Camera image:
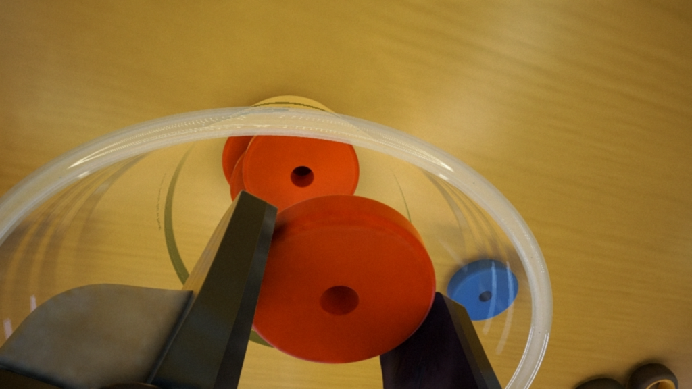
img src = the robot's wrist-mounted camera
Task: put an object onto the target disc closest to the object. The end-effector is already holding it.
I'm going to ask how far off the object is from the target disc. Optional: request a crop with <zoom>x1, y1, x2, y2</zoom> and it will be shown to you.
<zoom>170, 0, 530, 360</zoom>
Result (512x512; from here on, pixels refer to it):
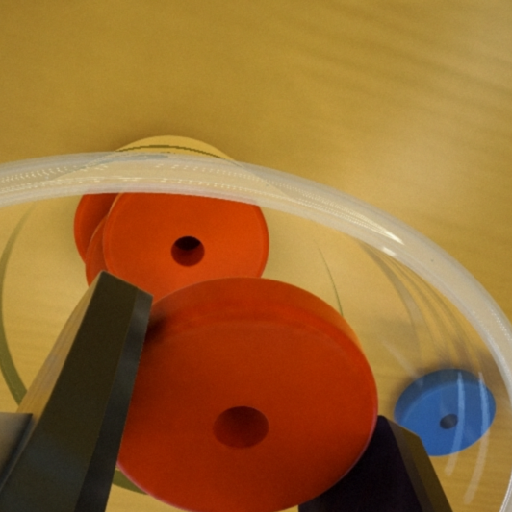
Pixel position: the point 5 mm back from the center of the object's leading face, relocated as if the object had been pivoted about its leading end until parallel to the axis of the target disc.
(242, 406)
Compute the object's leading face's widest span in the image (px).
255
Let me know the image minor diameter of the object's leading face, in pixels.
201
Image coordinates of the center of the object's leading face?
(238, 384)
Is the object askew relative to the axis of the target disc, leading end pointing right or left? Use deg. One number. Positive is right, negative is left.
4
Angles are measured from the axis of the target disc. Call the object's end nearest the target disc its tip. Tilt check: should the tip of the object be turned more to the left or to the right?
left
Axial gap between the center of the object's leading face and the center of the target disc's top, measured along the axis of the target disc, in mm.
47 mm
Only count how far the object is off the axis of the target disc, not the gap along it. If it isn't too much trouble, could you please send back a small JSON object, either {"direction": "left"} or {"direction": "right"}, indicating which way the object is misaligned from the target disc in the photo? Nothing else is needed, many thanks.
{"direction": "right"}
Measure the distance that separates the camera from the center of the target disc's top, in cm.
12.0 cm
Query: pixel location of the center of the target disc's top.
(187, 251)
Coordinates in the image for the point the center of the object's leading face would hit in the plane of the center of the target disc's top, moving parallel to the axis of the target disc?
(217, 252)
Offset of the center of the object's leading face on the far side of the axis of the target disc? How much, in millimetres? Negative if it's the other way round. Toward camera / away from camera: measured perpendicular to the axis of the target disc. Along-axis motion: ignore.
1
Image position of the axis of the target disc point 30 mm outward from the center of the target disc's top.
(190, 322)
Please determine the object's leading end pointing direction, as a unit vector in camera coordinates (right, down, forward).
[-0.06, -0.47, 0.88]
